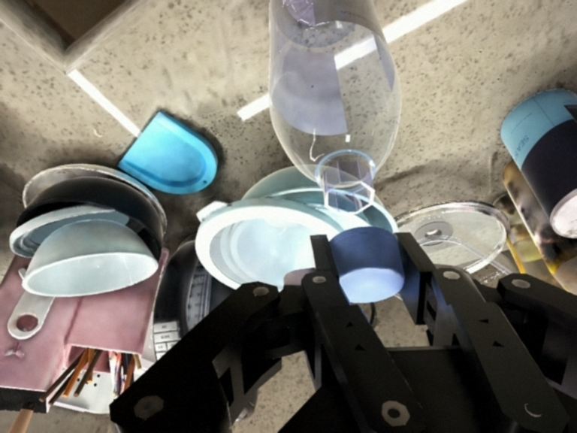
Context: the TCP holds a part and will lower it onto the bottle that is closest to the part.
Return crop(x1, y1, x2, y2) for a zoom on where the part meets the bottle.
crop(290, 140, 480, 330)
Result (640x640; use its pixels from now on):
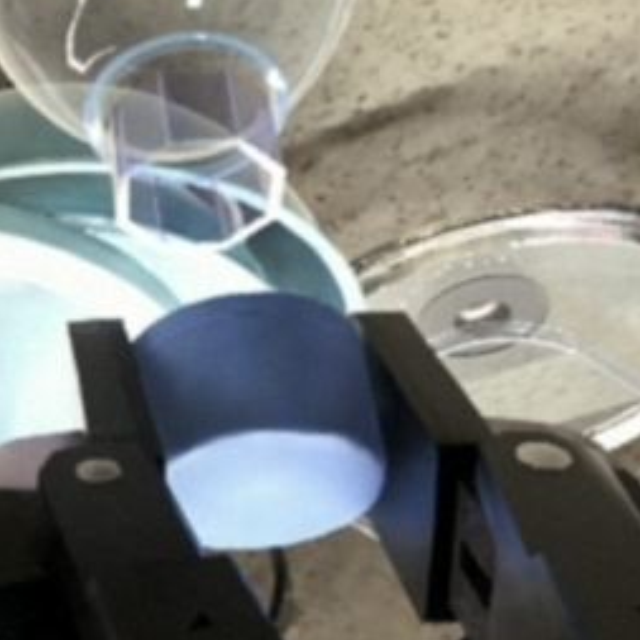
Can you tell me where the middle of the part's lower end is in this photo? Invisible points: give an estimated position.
[239, 363]
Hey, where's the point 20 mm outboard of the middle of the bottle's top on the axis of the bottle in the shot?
[216, 308]
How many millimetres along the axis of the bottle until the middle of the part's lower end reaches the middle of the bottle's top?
30.4 mm
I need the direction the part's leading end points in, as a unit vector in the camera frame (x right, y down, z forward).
[-0.02, -0.77, 0.63]
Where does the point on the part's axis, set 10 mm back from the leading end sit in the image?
[250, 431]
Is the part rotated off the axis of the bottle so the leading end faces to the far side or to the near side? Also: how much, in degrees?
1° to the near side
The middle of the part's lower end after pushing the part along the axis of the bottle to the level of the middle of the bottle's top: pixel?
[210, 187]
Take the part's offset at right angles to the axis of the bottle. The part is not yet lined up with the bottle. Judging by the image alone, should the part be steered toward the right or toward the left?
Toward the left
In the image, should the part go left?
Yes
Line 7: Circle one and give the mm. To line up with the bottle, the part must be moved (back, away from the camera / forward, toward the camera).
Back, away from the camera, 1.6 mm
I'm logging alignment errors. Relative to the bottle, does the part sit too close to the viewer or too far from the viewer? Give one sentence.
It sits too close to the viewer.
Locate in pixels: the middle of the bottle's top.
[199, 197]
